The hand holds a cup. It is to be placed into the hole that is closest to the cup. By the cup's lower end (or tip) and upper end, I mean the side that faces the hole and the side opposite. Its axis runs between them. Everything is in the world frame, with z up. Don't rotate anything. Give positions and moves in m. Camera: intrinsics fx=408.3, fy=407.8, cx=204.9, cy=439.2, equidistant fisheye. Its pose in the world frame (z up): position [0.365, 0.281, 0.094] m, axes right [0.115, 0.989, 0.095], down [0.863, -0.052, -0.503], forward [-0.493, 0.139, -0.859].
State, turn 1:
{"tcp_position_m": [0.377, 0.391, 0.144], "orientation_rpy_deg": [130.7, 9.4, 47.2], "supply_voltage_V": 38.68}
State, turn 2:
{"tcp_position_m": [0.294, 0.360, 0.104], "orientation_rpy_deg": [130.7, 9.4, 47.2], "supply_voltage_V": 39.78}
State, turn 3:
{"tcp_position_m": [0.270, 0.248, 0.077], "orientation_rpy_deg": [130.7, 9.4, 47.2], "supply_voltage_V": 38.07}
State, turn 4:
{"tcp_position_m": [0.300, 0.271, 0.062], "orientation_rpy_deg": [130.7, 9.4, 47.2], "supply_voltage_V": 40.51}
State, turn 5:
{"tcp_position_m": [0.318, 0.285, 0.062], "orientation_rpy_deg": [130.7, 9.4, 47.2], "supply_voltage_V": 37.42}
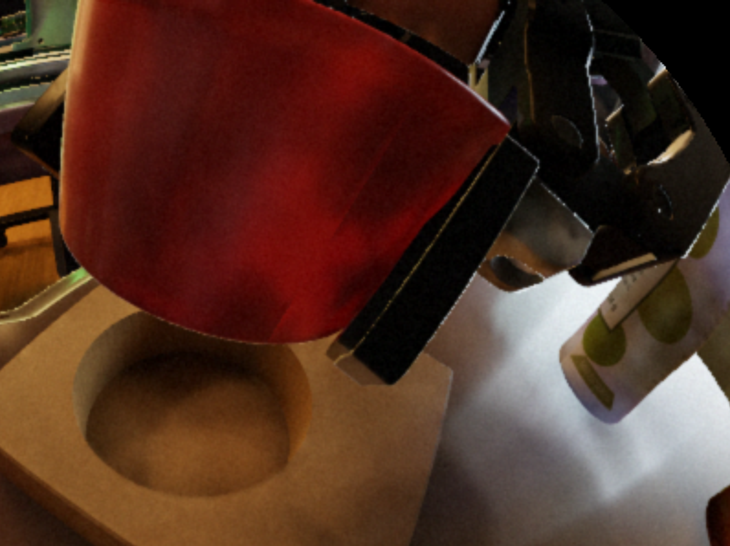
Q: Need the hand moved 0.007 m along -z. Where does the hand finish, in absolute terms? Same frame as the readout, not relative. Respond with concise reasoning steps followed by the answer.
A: Now at [0.318, 0.285, 0.062]
Move by [0.000, 0.000, -0.007]
x: 0.318 + 0.000 = 0.318
y: 0.285 + 0.000 = 0.285
z: 0.062 - 0.007 = 0.055
=> [0.318, 0.285, 0.055]
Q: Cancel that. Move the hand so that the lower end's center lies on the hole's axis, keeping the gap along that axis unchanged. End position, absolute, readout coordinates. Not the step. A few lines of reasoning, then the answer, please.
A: Now at [0.318, 0.285, 0.062]
Move by [0.003, -0.002, 0.000]
x: 0.318 + 0.003 = 0.321
y: 0.285 - 0.002 = 0.283
z: 0.062 + 0.000 = 0.062
=> [0.321, 0.283, 0.062]
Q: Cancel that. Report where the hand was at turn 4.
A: [0.300, 0.271, 0.062]
